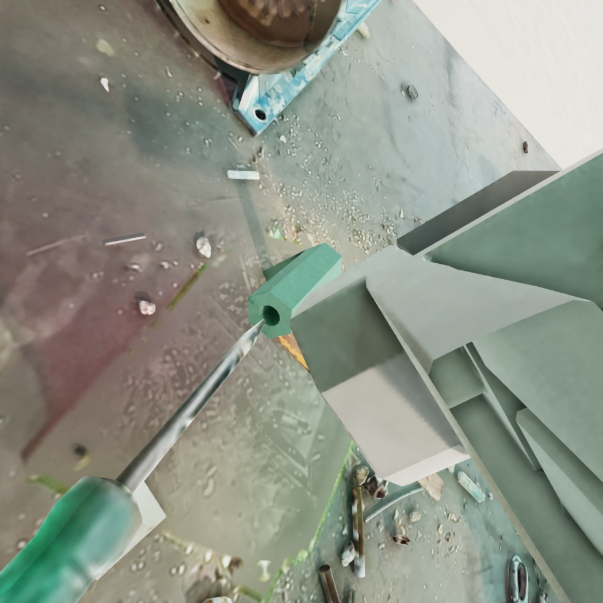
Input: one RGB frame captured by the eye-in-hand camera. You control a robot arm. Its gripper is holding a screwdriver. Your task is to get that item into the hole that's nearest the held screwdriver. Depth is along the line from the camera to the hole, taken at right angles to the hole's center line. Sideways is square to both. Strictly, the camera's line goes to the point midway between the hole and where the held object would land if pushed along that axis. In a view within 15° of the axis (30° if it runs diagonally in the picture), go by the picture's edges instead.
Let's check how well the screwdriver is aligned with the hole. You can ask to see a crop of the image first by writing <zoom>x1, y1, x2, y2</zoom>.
<zoom>220, 280, 320, 380</zoom>
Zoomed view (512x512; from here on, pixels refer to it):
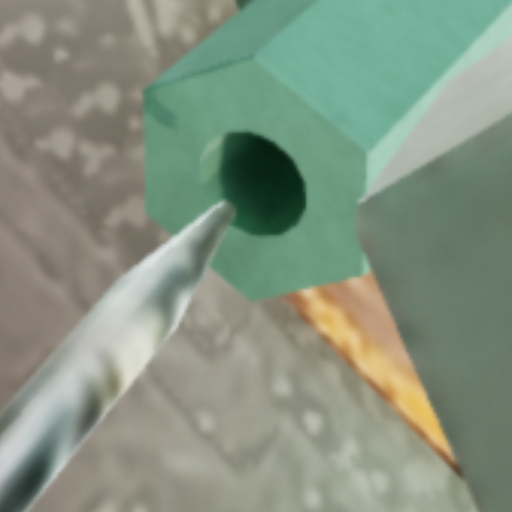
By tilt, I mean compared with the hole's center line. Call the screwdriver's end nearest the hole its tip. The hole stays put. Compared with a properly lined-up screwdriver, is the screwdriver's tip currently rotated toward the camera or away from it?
The tip is rotated 3° away from the camera.
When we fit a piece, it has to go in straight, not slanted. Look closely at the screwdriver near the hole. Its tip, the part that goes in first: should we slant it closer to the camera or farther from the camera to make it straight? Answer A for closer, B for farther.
A
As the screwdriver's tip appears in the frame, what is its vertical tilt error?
Tip tilted up
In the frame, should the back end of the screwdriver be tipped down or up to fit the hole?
up
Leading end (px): (226, 209)
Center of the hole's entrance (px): (252, 184)
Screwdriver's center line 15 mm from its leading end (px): (140, 311)
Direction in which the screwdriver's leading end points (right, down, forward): [0.33, -0.45, 0.83]
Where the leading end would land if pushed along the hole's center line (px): (250, 186)
